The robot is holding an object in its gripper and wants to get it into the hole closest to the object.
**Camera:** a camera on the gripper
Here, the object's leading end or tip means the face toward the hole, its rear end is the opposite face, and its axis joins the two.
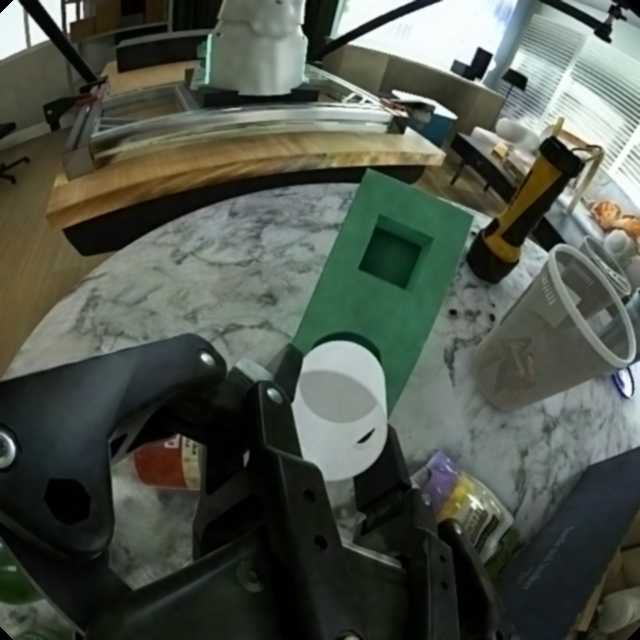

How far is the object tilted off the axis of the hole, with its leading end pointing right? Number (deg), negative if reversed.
5
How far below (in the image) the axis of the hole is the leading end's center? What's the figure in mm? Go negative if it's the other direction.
1.8
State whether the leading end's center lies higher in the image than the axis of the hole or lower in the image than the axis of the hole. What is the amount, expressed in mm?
Lower, 1.8 mm
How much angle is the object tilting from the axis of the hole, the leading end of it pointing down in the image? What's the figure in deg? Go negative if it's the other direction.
-4
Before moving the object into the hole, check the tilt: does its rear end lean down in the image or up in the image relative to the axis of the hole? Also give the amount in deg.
Down, 4°
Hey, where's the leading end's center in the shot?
(340, 383)
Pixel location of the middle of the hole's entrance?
(343, 374)
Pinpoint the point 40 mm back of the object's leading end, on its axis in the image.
(327, 418)
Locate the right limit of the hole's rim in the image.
(386, 375)
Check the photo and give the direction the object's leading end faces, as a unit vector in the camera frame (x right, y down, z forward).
[0.19, -0.14, 0.97]
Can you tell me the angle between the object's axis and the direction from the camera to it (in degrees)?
21°
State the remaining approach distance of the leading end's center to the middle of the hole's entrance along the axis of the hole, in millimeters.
Hard to tell from nearly end-on: about 2 to 20 mm. A side view would help.
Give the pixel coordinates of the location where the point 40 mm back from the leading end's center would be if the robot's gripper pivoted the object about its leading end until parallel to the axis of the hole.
(335, 412)
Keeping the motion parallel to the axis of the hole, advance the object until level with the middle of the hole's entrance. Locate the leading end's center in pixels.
(341, 377)
